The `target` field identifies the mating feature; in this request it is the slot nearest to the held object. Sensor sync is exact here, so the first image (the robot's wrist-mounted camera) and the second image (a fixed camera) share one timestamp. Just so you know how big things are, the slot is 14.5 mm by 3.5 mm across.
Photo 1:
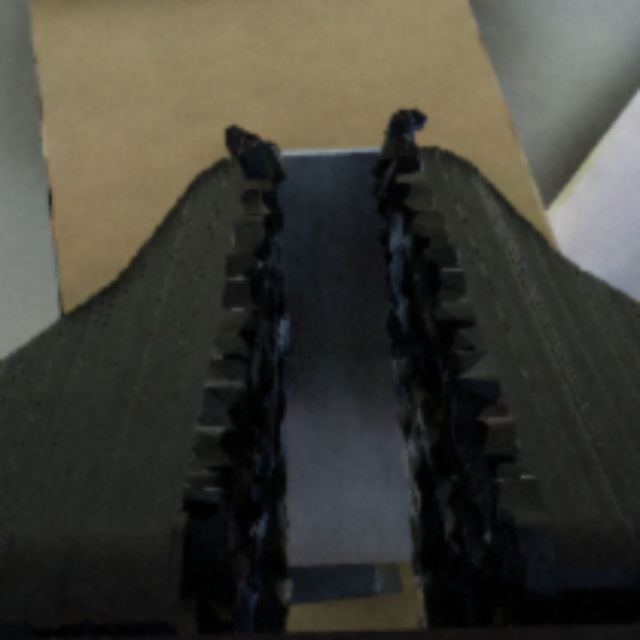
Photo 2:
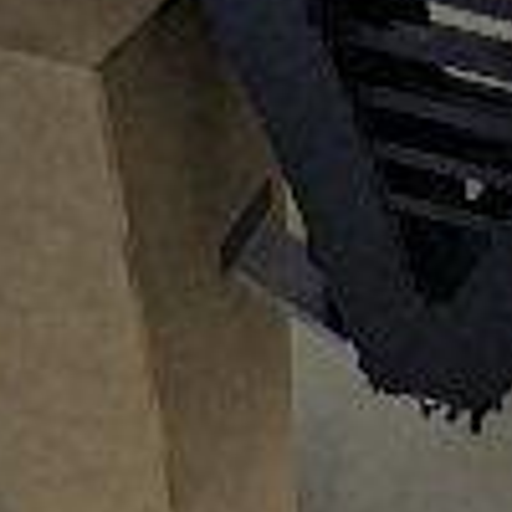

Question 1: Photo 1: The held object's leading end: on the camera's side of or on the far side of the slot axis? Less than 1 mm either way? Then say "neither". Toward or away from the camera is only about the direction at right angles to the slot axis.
neither
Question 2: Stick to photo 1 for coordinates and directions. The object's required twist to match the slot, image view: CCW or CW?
CCW
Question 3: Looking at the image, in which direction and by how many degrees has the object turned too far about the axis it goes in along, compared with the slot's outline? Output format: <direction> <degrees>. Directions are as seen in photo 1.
clockwise 4
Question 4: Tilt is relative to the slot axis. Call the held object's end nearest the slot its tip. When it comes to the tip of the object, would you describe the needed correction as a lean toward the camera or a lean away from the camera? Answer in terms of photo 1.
Away
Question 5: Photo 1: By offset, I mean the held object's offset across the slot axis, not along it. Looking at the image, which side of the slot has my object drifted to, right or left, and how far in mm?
Right, 5.4 mm
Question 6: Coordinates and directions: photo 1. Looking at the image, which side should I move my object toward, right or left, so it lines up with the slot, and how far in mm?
Left, 5.4 mm
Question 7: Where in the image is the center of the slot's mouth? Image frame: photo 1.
(282, 586)
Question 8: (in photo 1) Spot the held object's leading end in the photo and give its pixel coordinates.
(353, 562)
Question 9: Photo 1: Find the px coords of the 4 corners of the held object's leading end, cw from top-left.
(268, 562), (436, 554), (438, 561), (269, 569)
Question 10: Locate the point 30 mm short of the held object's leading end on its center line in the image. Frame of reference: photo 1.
(332, 166)
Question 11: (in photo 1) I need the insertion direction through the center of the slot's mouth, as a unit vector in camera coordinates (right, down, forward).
[0.09, 0.83, 0.54]
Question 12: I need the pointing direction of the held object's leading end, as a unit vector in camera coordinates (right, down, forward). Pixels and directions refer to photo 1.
[0.07, 0.99, 0.16]
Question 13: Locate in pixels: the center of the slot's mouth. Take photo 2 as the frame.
(247, 225)
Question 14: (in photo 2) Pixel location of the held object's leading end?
(250, 247)
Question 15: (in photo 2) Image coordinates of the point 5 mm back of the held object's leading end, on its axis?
(288, 272)
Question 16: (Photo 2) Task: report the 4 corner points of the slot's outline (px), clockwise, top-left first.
(266, 183), (267, 209), (227, 270), (224, 243)
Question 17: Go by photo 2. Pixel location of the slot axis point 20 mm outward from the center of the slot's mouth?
(406, 264)
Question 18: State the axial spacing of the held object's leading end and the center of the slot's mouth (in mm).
2.4 mm
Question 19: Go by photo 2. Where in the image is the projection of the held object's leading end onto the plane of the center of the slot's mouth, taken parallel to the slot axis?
(231, 242)
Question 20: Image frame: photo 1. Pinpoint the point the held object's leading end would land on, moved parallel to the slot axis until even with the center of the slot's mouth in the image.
(354, 585)
